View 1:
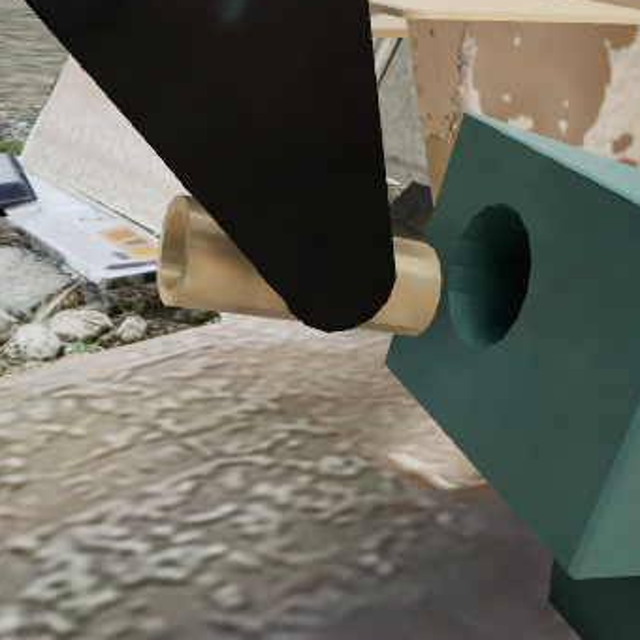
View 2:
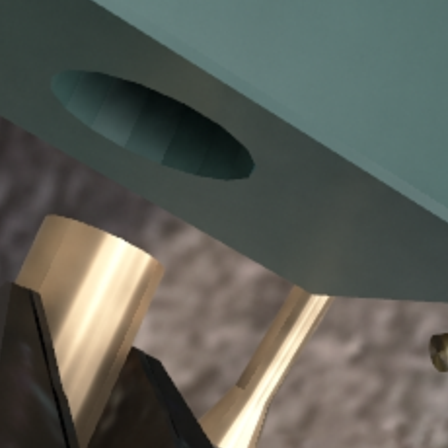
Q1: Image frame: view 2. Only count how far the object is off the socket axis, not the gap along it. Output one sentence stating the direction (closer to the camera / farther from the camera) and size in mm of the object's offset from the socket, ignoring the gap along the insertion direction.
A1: The object is 2 mm farther from the camera.
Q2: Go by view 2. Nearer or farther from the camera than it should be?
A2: farther
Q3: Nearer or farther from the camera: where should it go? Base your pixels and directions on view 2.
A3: nearer
